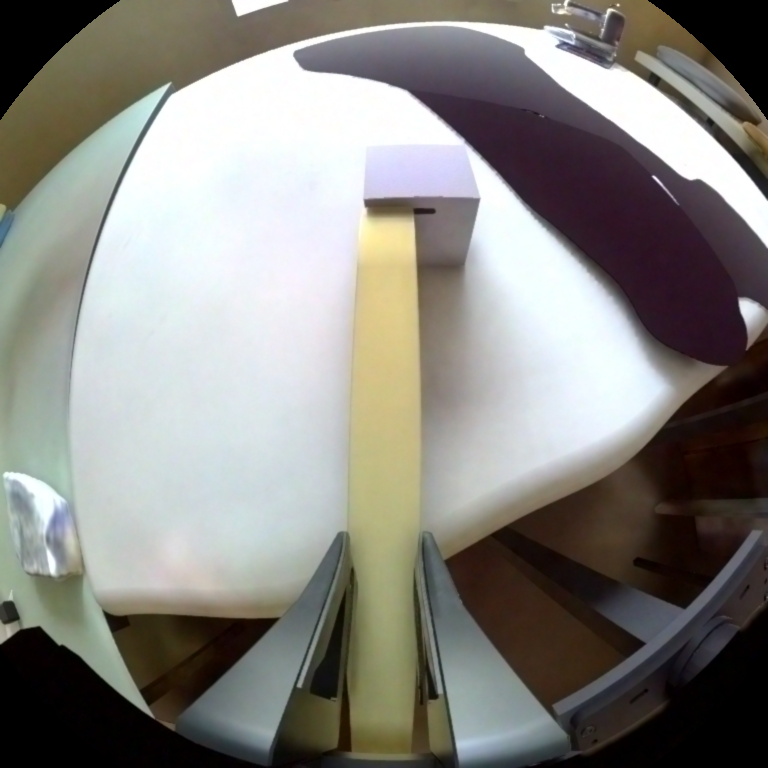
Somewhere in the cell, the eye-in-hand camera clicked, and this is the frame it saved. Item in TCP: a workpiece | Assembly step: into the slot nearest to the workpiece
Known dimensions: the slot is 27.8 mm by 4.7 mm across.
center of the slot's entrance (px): (408, 211)
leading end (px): (387, 208)
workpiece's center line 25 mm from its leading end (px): (386, 245)
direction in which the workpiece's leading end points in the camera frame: [0.01, -0.96, 0.27]
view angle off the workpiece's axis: 43 deg
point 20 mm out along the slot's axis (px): (410, 239)
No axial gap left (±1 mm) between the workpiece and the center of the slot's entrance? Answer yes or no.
yes
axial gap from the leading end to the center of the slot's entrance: 1 mm
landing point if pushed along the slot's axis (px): (387, 208)
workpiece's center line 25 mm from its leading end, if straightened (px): (387, 245)
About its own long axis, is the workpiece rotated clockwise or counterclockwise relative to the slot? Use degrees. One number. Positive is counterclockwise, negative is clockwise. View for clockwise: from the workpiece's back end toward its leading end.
-1
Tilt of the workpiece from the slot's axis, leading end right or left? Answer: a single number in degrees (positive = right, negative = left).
1
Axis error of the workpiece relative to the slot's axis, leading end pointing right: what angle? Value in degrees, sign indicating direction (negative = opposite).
1
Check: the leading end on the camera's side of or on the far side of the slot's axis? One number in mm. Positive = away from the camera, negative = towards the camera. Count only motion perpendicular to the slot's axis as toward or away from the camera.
-3
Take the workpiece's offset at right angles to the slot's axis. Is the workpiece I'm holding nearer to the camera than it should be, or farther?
It's nearer than it should be.
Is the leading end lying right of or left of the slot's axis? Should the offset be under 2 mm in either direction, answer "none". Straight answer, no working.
left
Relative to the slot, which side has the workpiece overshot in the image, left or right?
Left
